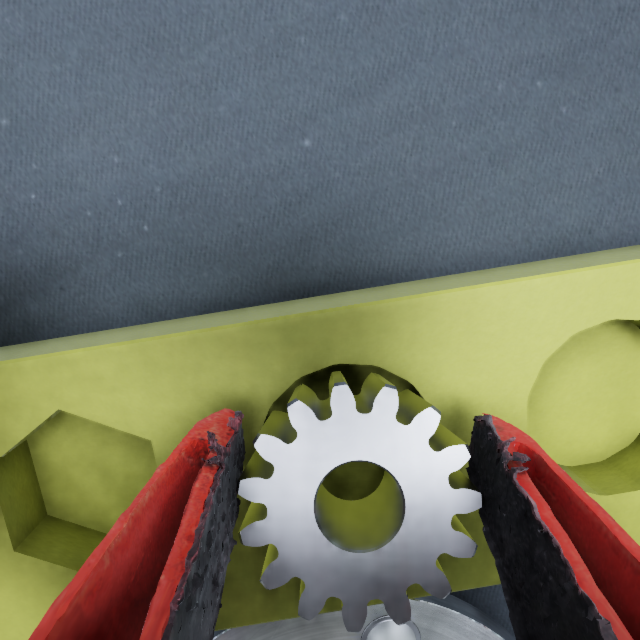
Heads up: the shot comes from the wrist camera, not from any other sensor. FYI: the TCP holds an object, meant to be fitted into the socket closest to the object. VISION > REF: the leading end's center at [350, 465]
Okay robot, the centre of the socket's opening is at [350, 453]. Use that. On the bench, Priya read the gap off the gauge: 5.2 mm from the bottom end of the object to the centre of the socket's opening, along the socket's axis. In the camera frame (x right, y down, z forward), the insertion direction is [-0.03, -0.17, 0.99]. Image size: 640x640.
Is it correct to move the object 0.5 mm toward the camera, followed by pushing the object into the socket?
Not yet. Swing the object's rear end 11° away from the camera, pivoting on its leading end. Then make that move, and slide it straight in.
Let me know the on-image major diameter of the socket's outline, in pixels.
184 px
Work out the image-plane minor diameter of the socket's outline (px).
172 px
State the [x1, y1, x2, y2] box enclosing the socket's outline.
[258, 363, 442, 536]
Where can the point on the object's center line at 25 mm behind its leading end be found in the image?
[359, 505]
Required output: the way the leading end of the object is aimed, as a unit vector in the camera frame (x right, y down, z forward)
[0.01, 0.03, 1.00]
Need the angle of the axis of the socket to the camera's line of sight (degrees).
25°
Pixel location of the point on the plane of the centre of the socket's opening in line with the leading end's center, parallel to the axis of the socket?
[348, 455]
